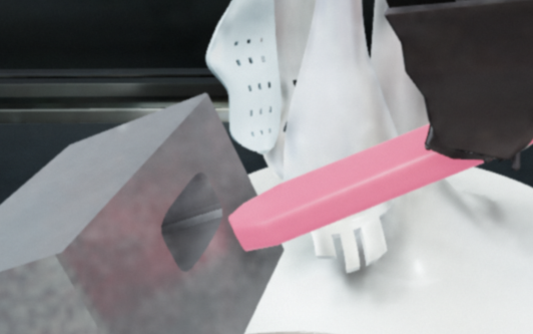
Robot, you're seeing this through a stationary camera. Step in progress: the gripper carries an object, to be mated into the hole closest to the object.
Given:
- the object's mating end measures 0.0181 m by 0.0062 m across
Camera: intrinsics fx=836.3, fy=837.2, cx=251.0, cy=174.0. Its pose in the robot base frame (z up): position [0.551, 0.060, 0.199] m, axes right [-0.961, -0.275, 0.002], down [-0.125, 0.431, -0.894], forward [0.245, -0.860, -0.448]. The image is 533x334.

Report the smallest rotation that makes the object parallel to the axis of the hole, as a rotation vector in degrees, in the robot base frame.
[-1, -2, -2]

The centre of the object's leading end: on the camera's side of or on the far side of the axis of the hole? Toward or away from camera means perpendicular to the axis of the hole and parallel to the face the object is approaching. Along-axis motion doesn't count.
far side

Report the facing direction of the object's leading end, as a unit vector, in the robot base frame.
[0.88, 0.04, -0.48]

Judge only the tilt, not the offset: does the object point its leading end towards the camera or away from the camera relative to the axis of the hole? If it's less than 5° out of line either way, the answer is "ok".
ok

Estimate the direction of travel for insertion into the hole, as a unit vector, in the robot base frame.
[0.90, 0.00, -0.44]

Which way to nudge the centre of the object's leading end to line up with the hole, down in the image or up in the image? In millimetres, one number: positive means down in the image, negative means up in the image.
-4

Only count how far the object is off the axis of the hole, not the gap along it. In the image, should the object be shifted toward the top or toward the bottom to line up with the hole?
Toward the top

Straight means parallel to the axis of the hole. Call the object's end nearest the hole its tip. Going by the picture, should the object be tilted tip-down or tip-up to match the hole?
tip-up

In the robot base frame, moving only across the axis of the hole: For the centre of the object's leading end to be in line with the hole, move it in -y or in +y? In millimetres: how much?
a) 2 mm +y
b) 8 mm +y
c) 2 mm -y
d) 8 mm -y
b
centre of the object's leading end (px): (237, 228)
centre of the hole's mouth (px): (194, 220)
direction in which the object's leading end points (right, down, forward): [-0.86, 0.34, 0.39]
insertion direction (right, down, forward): [-0.86, 0.28, 0.42]
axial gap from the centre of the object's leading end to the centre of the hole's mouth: 3 mm
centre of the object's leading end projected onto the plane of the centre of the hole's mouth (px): (225, 231)
